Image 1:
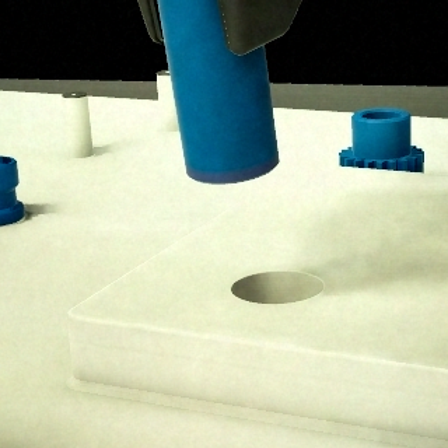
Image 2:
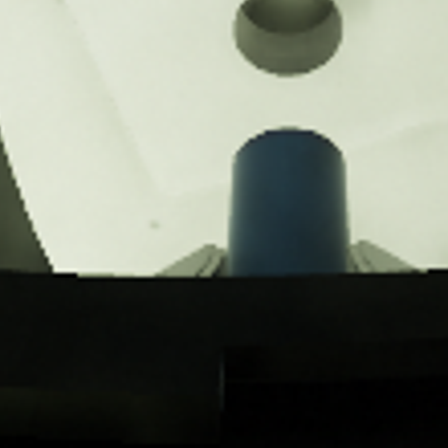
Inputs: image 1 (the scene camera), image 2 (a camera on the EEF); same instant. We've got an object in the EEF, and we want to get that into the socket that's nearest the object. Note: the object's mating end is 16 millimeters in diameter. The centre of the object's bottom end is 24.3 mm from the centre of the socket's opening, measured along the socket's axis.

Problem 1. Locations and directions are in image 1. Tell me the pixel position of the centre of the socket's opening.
(277, 286)
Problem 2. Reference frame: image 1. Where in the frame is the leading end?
(233, 168)
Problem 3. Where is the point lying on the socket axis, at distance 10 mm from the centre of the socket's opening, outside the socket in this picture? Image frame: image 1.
(275, 234)
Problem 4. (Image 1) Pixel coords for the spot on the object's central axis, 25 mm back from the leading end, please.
(211, 22)
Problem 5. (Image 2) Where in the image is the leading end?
(288, 167)
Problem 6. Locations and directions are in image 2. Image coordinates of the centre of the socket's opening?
(288, 30)
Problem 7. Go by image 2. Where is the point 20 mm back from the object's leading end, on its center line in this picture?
(288, 266)
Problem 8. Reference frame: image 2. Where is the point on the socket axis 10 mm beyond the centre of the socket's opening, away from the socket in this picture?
(288, 61)
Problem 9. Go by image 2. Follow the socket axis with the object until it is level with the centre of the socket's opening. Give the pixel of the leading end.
(288, 81)
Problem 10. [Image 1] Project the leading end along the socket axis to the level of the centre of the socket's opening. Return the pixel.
(240, 301)
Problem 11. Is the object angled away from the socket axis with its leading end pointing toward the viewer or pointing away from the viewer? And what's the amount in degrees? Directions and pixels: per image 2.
Toward, 7°
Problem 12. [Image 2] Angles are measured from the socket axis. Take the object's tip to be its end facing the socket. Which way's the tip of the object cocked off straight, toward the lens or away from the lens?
Toward
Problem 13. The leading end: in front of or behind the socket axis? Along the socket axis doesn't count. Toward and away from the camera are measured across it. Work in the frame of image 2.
Behind
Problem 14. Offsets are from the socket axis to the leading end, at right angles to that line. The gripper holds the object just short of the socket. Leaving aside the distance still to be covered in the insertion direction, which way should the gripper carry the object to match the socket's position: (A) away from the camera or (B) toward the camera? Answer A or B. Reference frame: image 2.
B
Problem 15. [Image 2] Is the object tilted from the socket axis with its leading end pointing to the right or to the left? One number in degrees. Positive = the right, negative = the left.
0
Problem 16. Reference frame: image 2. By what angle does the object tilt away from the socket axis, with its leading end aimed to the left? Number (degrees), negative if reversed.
0
